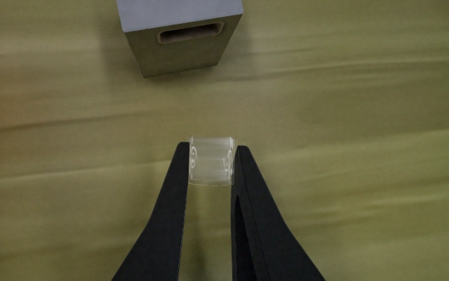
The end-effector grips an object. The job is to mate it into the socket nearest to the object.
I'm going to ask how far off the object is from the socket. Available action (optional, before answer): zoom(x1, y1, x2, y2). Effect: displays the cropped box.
zoom(70, 0, 350, 280)
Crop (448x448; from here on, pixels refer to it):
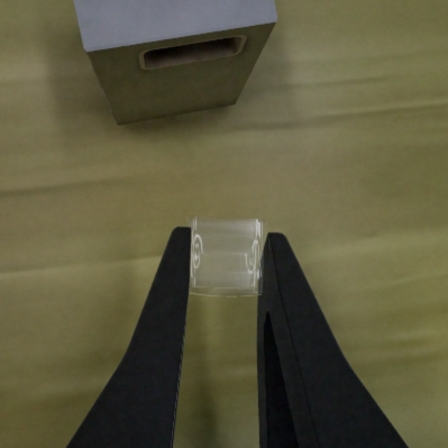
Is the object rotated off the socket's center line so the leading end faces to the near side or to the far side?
Far side
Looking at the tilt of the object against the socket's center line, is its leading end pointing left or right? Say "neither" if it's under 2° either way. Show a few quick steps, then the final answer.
Leading end at (226, 220)
10 mm back along its center line: (224, 267)
If it were straight, that would be at (236, 266)
The difference has a component of 11.2 px left
At about 4.77 px/mm, that's 11.2 / 4.77 = 2.3 mm
Its tail end leans asin(2.3 / 10) = 13° that way, so its leading end points right
=> Right
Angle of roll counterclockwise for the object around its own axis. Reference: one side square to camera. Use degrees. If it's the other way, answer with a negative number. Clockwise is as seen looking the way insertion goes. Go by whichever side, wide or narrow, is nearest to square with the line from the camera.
-5
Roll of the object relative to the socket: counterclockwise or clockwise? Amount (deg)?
Counterclockwise, 1°
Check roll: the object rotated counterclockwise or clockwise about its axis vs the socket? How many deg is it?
Counterclockwise, 1°
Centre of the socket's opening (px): (192, 53)
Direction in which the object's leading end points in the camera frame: [0.02, -0.99, 0.17]
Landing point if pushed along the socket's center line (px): (190, 54)
